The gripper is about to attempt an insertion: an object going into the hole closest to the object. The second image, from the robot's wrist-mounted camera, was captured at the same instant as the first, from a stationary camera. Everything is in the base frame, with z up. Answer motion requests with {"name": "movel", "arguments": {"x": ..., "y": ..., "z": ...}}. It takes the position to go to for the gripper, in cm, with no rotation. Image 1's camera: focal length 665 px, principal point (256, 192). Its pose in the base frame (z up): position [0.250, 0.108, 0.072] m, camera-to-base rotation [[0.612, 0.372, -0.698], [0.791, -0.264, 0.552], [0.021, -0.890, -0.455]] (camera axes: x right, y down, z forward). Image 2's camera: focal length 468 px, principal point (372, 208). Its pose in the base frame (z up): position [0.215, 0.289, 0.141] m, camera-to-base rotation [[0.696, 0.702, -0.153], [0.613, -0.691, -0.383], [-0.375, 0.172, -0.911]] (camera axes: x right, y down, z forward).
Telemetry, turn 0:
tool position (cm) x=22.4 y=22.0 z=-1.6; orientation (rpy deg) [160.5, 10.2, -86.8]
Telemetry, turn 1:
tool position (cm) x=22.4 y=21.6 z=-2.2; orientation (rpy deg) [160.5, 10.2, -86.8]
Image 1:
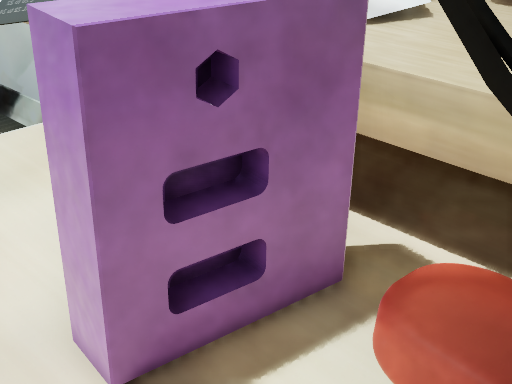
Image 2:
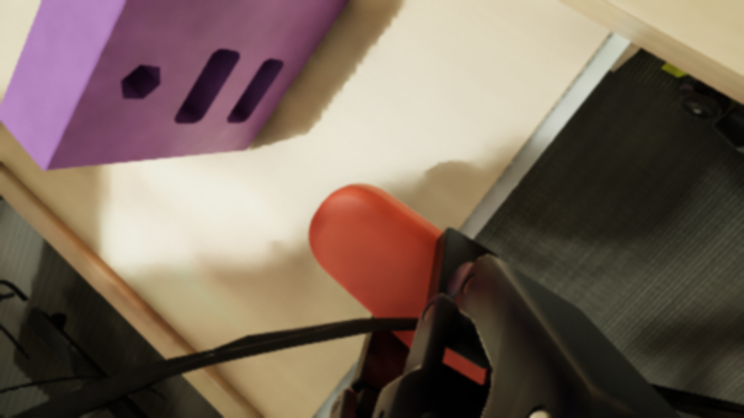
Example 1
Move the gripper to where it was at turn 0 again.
{"name": "movel", "arguments": {"x": 22.4, "y": 22.0, "z": -1.6}}
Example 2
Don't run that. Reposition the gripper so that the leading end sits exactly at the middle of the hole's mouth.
{"name": "movel", "arguments": {"x": 15.5, "y": 21.6, "z": -2.2}}
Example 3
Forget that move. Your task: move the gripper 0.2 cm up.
{"name": "movel", "arguments": {"x": 22.4, "y": 21.6, "z": -2.0}}
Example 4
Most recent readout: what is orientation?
[160.5, 10.2, -86.8]
